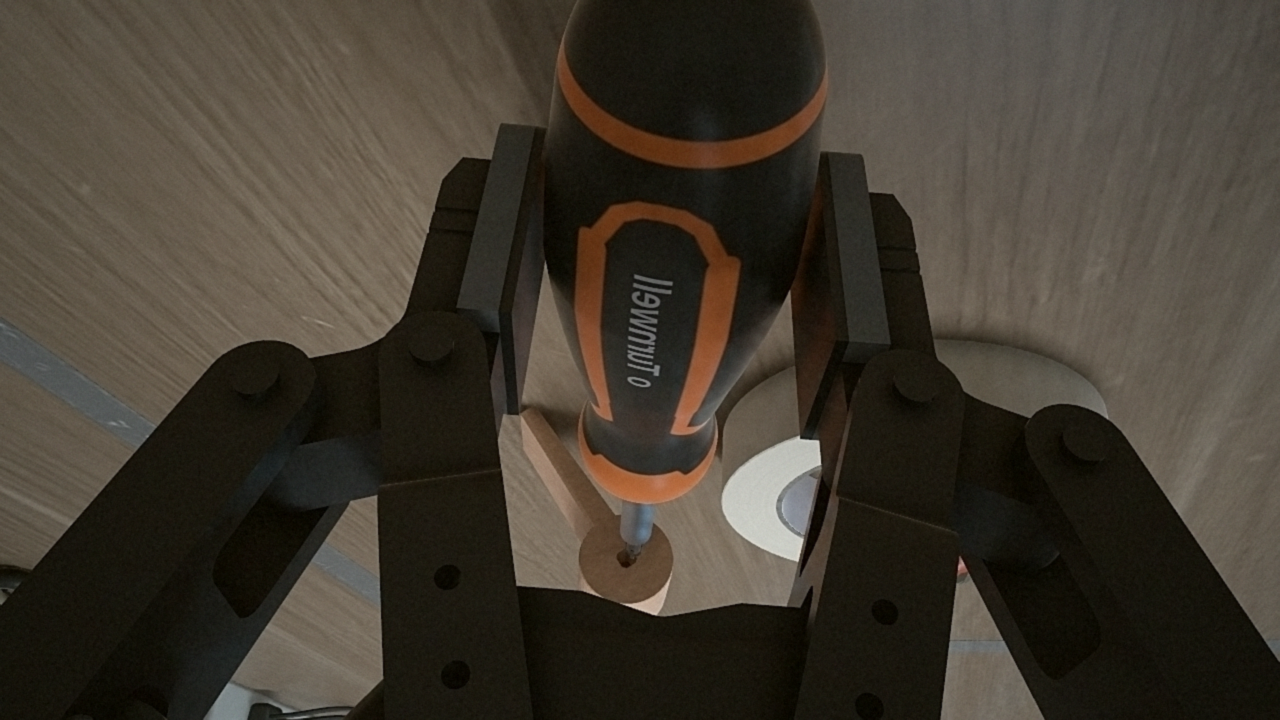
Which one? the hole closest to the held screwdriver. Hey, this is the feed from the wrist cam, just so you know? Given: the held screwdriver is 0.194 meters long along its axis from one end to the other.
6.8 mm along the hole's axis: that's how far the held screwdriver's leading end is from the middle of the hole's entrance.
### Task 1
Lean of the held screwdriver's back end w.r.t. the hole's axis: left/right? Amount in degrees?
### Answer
1 degree left

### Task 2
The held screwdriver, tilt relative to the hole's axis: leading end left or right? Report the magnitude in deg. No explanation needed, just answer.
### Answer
1 degree right

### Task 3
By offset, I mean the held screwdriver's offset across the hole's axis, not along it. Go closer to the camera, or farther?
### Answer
Farther.

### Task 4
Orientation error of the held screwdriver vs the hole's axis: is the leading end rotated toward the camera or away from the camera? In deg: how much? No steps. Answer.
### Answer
1 degree away

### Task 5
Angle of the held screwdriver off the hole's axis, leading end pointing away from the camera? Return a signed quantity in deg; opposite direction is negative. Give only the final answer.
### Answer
1
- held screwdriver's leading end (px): [632, 555]
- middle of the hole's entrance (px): [626, 557]
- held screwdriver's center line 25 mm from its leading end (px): [636, 523]
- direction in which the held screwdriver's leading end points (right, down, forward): [-0.05, 0.52, 0.86]
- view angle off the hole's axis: 20 degrees
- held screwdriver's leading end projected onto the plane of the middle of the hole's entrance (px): [631, 564]
